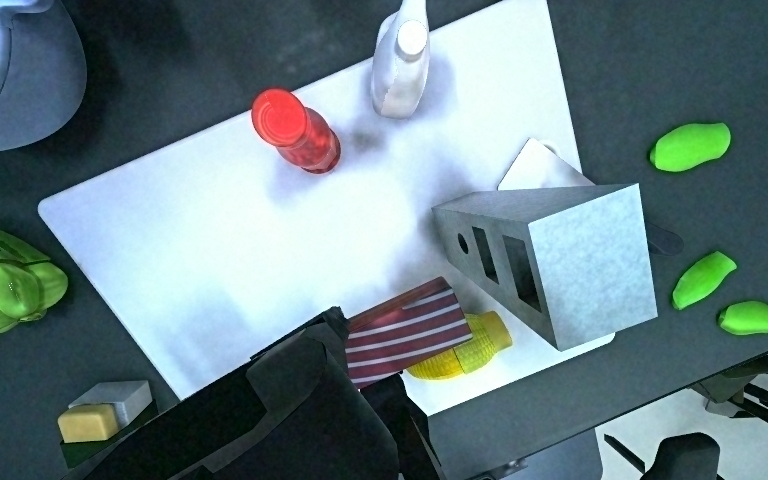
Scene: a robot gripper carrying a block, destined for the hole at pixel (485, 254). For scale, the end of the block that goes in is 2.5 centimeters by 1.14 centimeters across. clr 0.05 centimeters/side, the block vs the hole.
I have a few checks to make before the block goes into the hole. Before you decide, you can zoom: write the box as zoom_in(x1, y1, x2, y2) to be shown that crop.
zoom_in(240, 100, 620, 480)
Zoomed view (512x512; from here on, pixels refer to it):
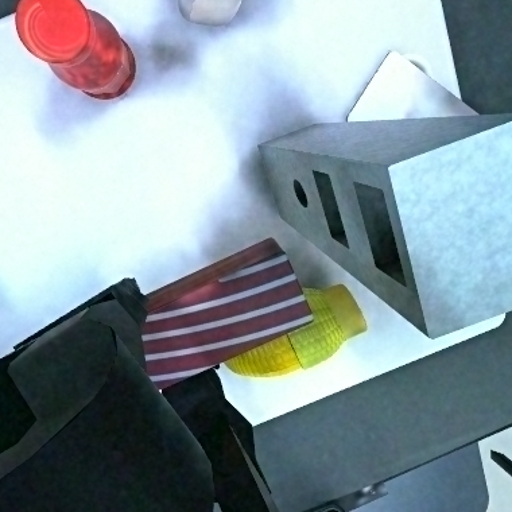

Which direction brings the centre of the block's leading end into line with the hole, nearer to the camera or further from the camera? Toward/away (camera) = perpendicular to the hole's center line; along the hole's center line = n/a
Further

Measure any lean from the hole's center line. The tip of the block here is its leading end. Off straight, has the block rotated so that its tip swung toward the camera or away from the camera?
Toward the camera

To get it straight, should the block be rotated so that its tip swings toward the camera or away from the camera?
Away from the camera

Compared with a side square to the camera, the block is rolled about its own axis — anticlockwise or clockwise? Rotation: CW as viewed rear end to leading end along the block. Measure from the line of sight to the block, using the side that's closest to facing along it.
Clockwise

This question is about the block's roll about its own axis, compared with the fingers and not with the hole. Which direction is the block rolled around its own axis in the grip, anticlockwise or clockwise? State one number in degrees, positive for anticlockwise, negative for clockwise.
0

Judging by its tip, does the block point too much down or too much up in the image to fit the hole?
up

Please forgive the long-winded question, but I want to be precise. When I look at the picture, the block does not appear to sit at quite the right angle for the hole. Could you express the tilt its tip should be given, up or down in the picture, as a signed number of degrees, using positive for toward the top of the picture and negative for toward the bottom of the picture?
-4°
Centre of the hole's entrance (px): [330, 208]
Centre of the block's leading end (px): [294, 277]
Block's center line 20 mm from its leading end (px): [233, 304]
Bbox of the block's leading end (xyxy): [272, 235, 316, 321]
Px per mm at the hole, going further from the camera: 1.1
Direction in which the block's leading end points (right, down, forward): [0.90, -0.43, -0.05]

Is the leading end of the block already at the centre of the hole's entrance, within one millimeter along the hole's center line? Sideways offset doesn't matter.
No
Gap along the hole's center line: 21.1 mm
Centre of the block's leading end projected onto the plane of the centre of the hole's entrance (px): [360, 252]
